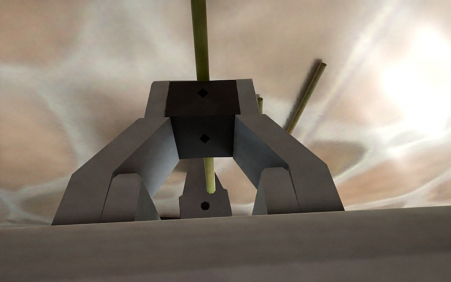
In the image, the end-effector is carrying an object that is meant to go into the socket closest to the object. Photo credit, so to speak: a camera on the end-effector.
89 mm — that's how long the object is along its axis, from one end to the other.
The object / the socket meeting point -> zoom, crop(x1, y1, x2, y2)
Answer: crop(170, 140, 280, 250)
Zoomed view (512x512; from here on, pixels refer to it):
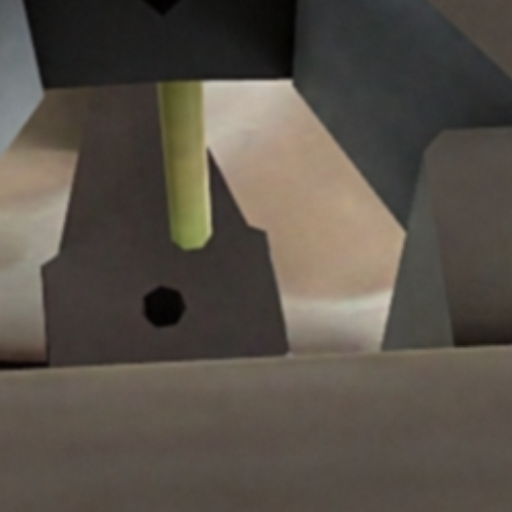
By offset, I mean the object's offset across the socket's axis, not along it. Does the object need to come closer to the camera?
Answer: No.
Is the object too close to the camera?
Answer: Yes.
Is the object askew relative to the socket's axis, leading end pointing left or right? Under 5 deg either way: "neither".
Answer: neither
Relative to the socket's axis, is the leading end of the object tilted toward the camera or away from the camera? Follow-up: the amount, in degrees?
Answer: toward, 5 deg
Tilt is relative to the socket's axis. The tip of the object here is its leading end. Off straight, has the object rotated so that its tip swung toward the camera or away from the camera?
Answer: Toward the camera
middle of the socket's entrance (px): [163, 306]
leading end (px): [191, 233]
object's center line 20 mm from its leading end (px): [182, 100]
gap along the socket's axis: 21 mm
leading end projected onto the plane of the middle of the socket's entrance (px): [195, 327]
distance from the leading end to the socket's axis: 4 mm
